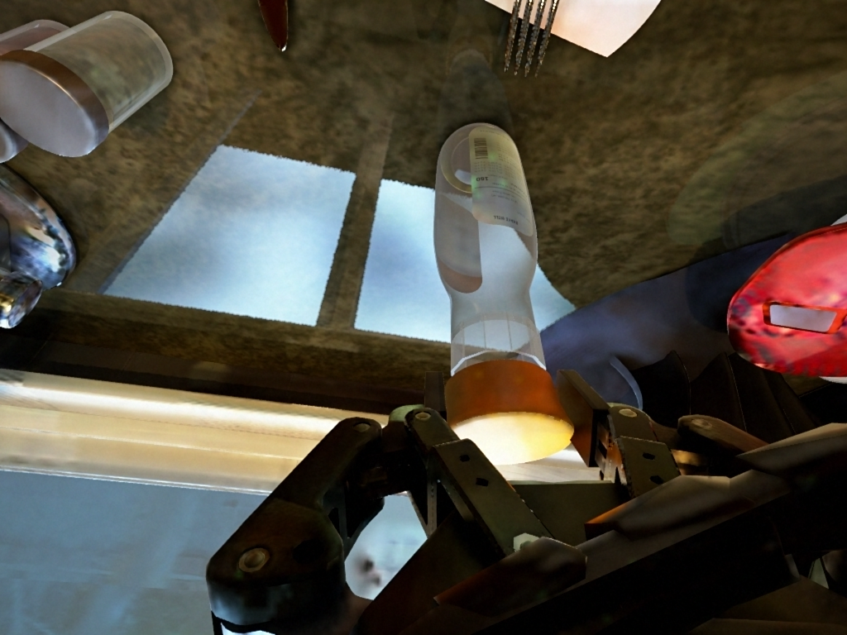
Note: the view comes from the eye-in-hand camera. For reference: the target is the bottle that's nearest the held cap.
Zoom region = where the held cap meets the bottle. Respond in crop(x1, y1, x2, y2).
crop(410, 340, 570, 500)
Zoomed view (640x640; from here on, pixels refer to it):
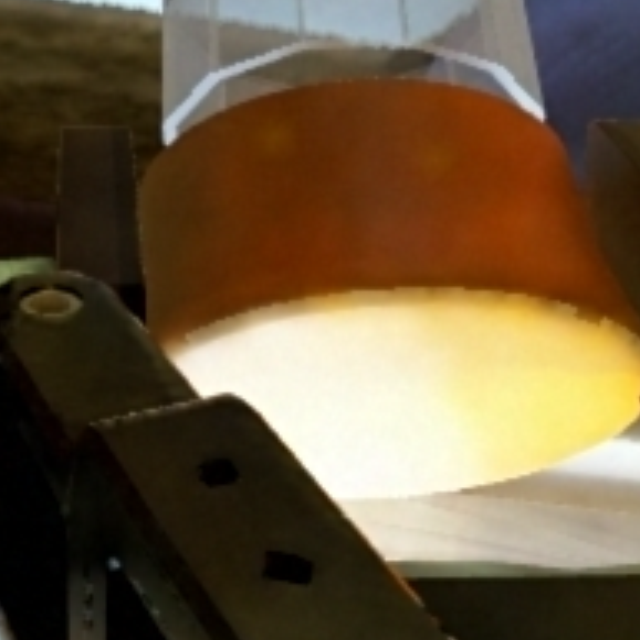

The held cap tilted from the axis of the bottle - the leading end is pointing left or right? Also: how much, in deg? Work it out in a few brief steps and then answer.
Leading end at (350, 191)
20 mm back along its center line: (374, 372)
If it were straight, that would be at (366, 370)
The difference has a component of 7.9 px right
At about 10.37 px/mm, that's 7.9 / 10.37 = 0.8 mm
Its rear end leans asin(0.8 / 20) = 2° that way, so its leading end points left
=> left, 2°

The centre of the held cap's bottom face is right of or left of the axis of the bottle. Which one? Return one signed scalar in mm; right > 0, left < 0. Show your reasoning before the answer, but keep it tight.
Leading end at (350, 191), bottle at (349, 146)
Gap along the axis ≈ 5.6 mm
Pushed straight on, it lands at (346, 146)
Its miss has a component of 3.2 px left
Scale that way ≈ 9.37 px/mm
Offset = 3.2 / 9.37 = 0.3 mm
=> -0.3

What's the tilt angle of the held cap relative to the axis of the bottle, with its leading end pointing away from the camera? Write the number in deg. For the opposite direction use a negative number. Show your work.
If it were straight, the held cap would be seen about 60° from end-on
It's seen about 62° from end-on
Its rear end leans 62 - 60 = 2° away from the camera, so its leading end points towards the camera
=> -2

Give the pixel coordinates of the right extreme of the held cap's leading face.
(570, 171)

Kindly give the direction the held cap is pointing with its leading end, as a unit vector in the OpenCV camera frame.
[0.00, -0.78, 0.63]

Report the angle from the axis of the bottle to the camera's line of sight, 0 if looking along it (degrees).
59°
